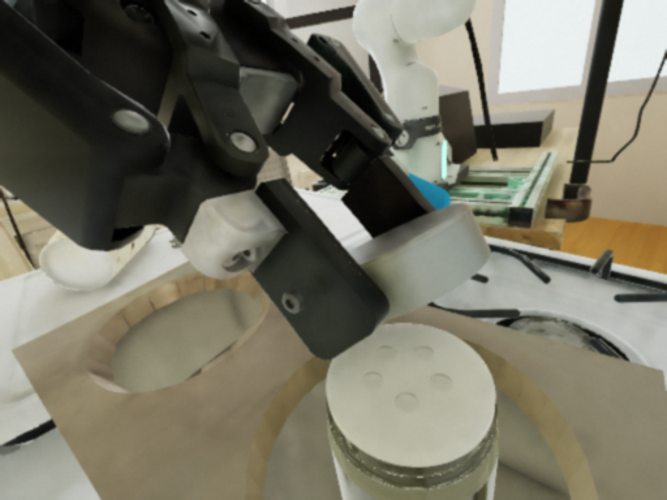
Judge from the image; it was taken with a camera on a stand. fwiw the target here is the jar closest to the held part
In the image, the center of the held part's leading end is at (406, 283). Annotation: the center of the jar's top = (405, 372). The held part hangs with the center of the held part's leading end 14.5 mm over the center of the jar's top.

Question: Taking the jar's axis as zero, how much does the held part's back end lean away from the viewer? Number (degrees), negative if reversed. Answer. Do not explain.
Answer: +17
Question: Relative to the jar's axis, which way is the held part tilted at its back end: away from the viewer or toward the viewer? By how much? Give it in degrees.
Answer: 17° away
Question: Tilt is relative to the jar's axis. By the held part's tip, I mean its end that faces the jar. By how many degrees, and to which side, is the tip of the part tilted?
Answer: 22° to the right
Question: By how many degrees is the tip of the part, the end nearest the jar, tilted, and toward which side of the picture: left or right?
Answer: 22° to the right
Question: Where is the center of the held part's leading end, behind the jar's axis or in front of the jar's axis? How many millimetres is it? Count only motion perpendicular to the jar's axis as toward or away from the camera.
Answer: 17 mm behind
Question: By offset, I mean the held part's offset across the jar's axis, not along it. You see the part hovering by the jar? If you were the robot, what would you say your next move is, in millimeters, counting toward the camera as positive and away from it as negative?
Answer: +17 mm
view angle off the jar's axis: 43°
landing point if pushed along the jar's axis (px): (408, 326)
